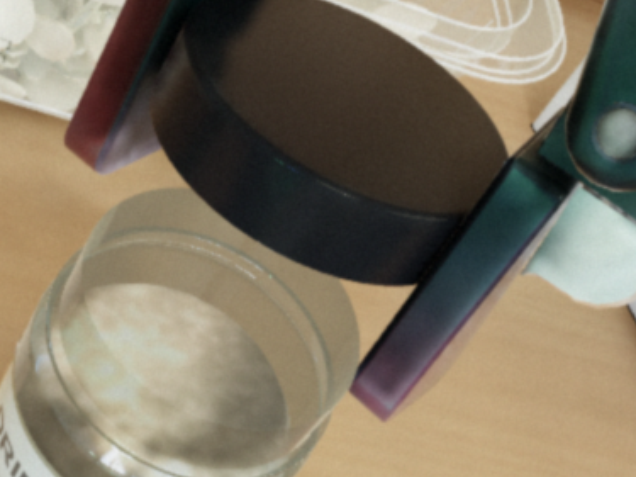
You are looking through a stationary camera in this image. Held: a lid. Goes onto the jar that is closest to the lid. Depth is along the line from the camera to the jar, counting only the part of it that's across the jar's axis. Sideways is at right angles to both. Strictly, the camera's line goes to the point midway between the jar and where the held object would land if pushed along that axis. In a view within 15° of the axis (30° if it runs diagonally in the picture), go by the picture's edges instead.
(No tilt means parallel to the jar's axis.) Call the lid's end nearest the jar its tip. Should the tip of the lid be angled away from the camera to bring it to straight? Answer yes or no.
yes

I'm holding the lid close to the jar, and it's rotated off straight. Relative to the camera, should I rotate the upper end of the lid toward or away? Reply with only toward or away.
toward

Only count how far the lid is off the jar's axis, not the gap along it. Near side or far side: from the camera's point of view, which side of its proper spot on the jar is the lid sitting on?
Far side

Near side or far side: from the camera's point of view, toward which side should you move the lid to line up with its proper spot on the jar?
Near side
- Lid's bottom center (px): (311, 162)
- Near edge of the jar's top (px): (161, 399)
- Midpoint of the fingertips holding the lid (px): (249, 266)
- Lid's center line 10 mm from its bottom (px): (350, 97)
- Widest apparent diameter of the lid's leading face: 354 px
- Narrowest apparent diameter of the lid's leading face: 177 px
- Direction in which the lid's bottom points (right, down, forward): [-0.37, 0.66, 0.65]
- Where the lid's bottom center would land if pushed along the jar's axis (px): (281, 208)
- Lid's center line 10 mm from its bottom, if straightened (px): (349, 104)
